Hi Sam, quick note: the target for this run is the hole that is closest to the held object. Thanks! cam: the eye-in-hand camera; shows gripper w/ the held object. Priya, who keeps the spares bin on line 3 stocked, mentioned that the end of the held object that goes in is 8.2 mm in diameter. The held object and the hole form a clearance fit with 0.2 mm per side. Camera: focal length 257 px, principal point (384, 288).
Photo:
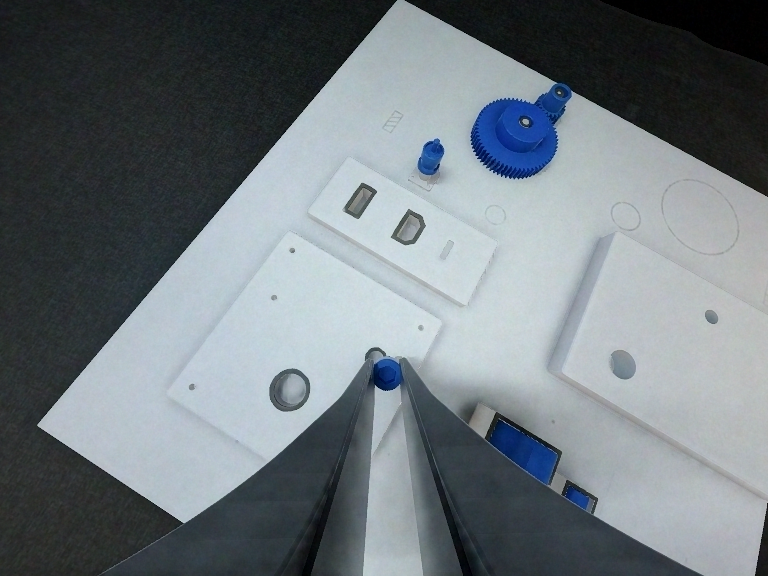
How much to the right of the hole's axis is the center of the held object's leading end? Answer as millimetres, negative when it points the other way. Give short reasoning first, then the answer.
Leading end at (387, 363), hole at (375, 358)
Gap along the axis ≈ 12.9 mm
Pushed straight in, it lands at (385, 361)
Its miss has a component of 9.2 px to the right
Scale that way ≈ 1.75 px/mm
Offset = 9.2 / 1.75 = 5.3 mm
=> 5.3

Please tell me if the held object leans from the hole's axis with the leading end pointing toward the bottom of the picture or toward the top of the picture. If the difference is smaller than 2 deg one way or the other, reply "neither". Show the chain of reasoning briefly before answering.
Leading end at (387, 363)
20 mm back along its center line: (387, 371)
If it were straight, that would be at (391, 367)
The difference has a component of 3.9 px toward the bottom of the picture
At about 2.35 px/mm, that's 3.9 / 2.35 = 1.7 mm
Its back end leans asin(1.7 / 20) = 5° that way, so its leading end points toward the top of the picture
=> up

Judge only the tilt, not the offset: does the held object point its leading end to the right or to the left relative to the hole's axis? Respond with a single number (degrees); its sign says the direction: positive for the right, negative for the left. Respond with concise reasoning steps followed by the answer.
Leading end at (387, 363)
20 mm back along its center line: (387, 371)
If it were straight, that would be at (391, 367)
The difference has a component of 4.2 px to the left
At about 2.24 px/mm, that's 4.2 / 2.24 = 1.9 mm
Its back end leans asin(1.9 / 20) = 5° that way, so its leading end points to the right
=> 5

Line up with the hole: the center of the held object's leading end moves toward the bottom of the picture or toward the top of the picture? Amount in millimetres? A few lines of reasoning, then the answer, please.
Leading end at (387, 363), hole at (375, 358)
Gap along the axis ≈ 12.9 mm
Pushed straight in, it lands at (385, 361)
Its miss has a component of 3.1 px toward the bottom of the picture
Scale that way ≈ 1.82 px/mm
Offset = 3.1 / 1.82 = 1.7 mm
=> 1.7 mm up
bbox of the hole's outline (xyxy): [368, 350, 383, 366]
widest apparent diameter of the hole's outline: 16 px
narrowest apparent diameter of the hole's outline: 15 px
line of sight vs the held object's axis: 9 deg
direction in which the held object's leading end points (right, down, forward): [0.02, 0.13, 0.99]
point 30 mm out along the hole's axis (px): (379, 362)
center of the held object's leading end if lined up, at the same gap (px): (377, 360)
